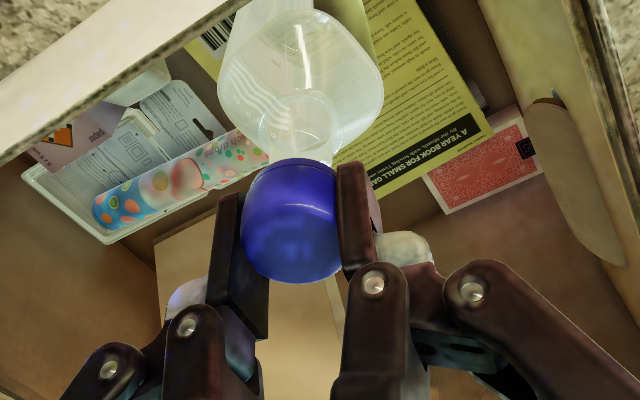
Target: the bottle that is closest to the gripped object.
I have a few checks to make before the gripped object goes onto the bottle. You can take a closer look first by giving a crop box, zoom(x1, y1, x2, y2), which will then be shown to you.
zoom(160, 30, 450, 320)
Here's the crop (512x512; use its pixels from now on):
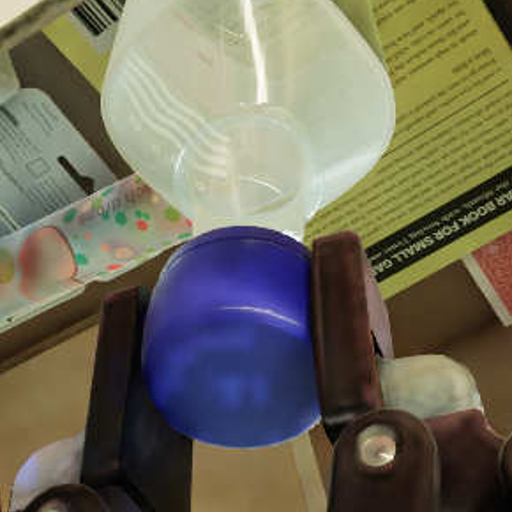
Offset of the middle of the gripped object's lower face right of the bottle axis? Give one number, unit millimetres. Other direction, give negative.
0
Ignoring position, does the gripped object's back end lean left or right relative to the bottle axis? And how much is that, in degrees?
1 degree left
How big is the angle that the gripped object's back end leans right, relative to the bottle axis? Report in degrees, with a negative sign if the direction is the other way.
-1
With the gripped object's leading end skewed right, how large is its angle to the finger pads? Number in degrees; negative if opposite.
-1
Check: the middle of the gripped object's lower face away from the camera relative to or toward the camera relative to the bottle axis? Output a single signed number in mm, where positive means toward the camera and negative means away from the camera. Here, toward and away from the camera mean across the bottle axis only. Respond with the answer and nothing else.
14
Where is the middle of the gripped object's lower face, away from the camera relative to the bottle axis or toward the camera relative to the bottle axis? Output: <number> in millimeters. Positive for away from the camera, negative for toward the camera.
-14
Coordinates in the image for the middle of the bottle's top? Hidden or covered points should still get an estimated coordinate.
(248, 233)
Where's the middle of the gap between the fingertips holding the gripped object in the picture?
(246, 296)
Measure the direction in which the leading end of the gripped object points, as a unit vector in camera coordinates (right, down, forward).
[0.00, -0.63, 0.78]
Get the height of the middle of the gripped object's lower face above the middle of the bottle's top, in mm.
36
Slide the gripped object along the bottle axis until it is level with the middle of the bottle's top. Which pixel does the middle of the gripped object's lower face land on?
(247, 176)
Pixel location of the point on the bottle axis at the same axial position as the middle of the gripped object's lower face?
(246, 355)
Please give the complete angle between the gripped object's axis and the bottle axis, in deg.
2
